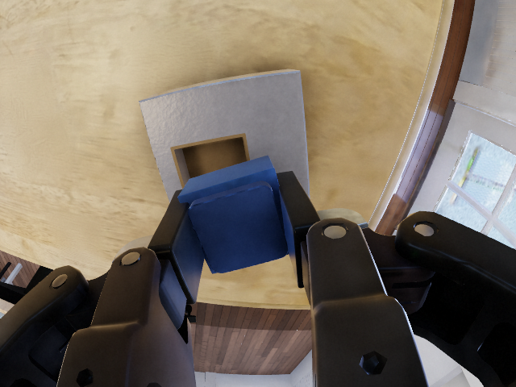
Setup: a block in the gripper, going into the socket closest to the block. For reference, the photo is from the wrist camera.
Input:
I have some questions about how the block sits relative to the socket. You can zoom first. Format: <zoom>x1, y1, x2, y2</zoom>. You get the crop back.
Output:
<zoom>90, 60, 330, 300</zoom>
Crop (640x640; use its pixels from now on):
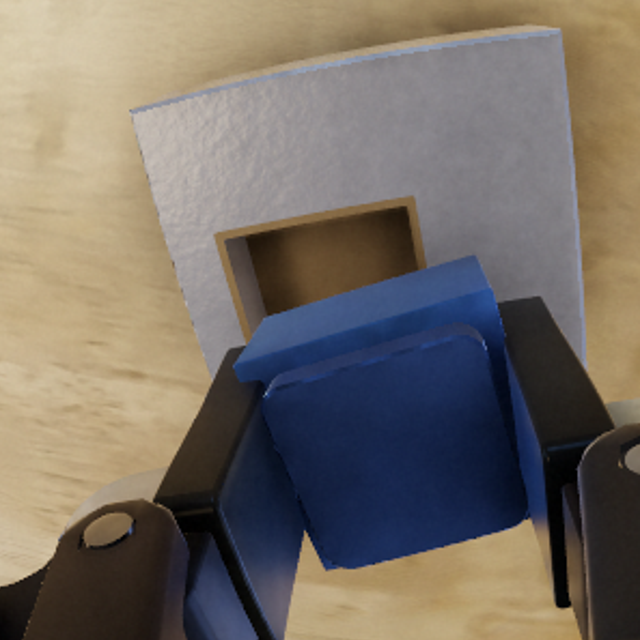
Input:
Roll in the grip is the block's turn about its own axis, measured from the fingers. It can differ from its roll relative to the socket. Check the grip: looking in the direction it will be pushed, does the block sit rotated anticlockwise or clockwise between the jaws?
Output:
It sits rotated anticlockwise between the jaws.
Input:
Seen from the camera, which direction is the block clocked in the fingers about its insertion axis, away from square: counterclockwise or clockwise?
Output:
counterclockwise
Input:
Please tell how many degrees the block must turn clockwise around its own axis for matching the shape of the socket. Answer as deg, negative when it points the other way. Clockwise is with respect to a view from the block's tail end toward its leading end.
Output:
7
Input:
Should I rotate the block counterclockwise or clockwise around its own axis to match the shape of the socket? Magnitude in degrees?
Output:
7° clockwise
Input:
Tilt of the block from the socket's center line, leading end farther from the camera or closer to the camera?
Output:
Farther
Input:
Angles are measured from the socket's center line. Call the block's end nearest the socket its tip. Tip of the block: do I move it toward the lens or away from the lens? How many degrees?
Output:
Toward the lens, 9°
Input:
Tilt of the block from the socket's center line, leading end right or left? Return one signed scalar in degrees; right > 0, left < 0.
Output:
2
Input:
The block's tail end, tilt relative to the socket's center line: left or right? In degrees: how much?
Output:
2° left
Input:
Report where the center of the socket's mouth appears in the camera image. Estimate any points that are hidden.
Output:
(332, 306)
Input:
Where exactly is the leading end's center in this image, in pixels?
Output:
(400, 385)
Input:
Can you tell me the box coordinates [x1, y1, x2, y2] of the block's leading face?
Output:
[263, 253, 528, 498]
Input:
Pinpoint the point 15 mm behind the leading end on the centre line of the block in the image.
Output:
(400, 430)
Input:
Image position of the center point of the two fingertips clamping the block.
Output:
(398, 386)
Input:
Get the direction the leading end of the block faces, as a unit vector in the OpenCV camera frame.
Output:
[-0.06, -0.35, 0.94]
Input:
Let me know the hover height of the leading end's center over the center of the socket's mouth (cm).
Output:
2.84
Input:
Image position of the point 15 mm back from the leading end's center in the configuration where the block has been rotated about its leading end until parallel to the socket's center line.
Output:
(402, 445)
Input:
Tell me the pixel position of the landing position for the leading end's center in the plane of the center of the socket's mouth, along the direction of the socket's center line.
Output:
(398, 304)
